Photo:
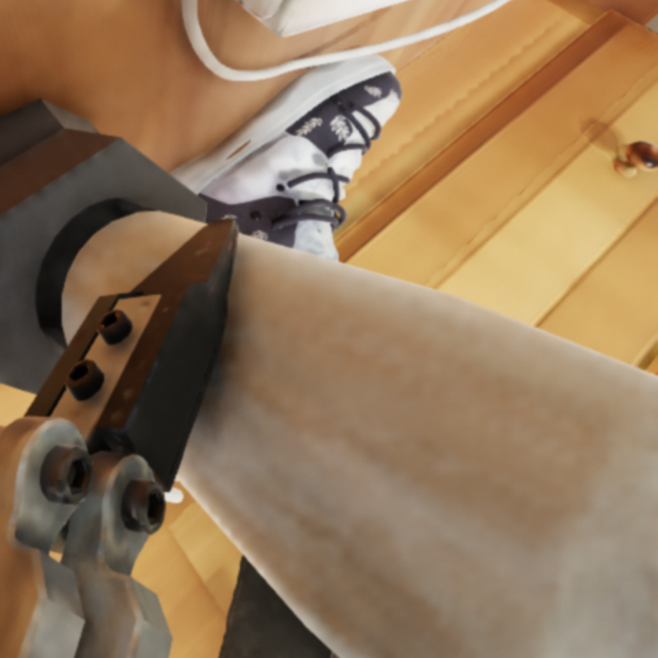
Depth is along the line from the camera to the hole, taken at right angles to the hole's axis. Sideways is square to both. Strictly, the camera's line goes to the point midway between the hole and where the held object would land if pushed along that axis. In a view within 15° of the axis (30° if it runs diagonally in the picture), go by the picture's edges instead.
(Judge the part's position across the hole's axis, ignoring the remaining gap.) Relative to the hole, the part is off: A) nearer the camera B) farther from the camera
B
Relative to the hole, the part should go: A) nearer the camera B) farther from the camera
A
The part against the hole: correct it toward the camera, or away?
toward the camera
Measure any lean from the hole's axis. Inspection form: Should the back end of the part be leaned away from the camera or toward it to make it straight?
The back end should be leaned 10° away from the camera.
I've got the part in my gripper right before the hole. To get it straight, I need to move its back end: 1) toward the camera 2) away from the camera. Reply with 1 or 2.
2
